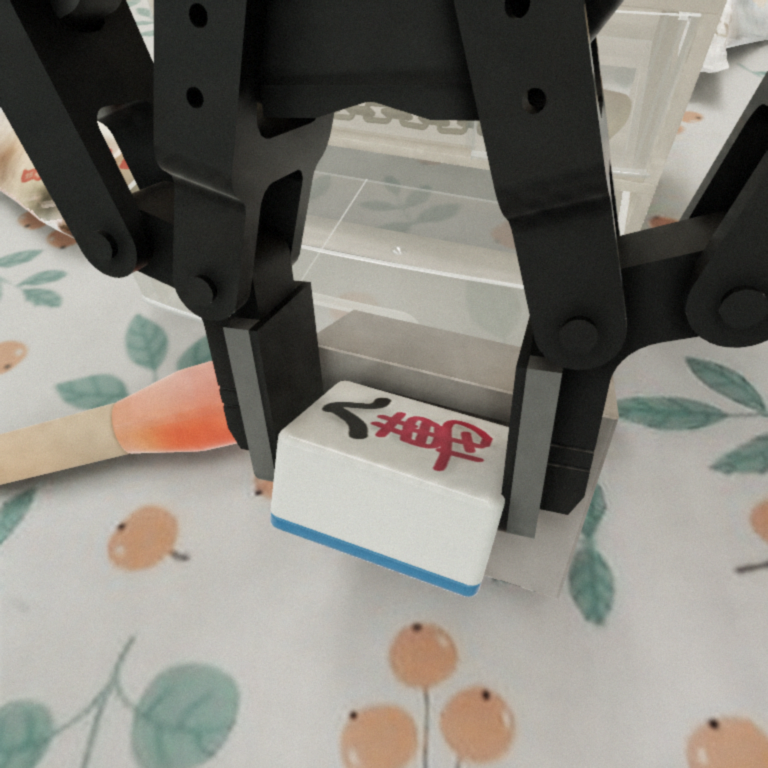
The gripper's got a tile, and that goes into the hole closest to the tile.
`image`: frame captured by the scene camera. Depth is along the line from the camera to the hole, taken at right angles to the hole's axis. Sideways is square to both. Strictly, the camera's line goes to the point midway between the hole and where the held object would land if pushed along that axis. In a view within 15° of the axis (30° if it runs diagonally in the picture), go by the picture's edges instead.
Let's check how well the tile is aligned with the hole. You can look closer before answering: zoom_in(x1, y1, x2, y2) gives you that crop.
zoom_in(200, 160, 600, 560)
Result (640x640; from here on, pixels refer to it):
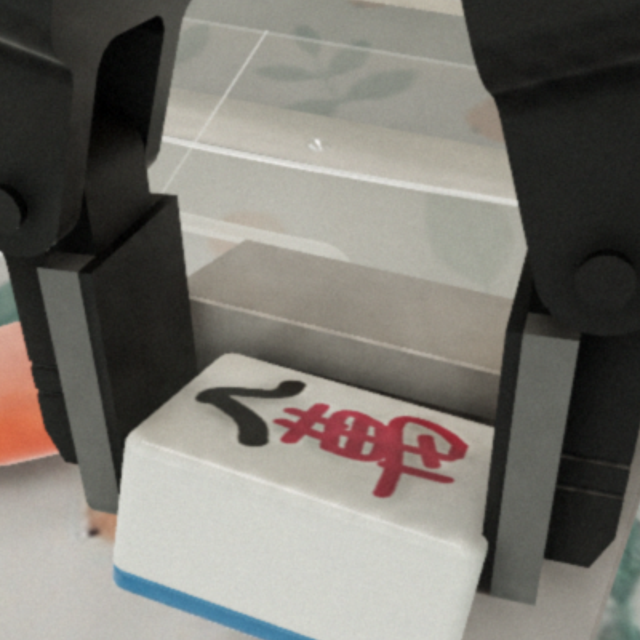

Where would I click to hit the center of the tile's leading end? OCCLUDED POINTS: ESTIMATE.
(351, 452)

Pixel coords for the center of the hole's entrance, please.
(351, 455)

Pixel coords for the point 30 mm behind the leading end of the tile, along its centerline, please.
(284, 561)

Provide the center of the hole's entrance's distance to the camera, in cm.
13.6 cm

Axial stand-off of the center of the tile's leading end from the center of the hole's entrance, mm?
2.0 mm

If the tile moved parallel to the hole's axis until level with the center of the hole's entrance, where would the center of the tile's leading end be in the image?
(354, 446)

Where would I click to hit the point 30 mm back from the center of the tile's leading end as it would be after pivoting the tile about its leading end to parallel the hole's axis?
(285, 565)

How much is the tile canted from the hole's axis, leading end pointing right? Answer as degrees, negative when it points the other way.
+1

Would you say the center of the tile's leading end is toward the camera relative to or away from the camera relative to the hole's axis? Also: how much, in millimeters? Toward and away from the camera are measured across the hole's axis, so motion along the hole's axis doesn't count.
Toward, 1.6 mm

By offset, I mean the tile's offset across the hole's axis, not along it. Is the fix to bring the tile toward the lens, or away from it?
Away from the lens, 1.6 mm.

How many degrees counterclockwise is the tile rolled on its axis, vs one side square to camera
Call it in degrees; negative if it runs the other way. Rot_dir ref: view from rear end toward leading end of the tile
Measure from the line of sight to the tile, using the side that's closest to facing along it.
+17

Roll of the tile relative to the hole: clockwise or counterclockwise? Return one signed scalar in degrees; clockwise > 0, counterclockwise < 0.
+1

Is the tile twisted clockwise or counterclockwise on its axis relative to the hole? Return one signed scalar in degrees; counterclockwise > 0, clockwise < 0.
-1

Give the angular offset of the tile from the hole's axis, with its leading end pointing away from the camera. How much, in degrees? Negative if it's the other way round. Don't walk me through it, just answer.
+1

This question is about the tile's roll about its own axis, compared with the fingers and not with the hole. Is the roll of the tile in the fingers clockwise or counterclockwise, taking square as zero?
Clockwise
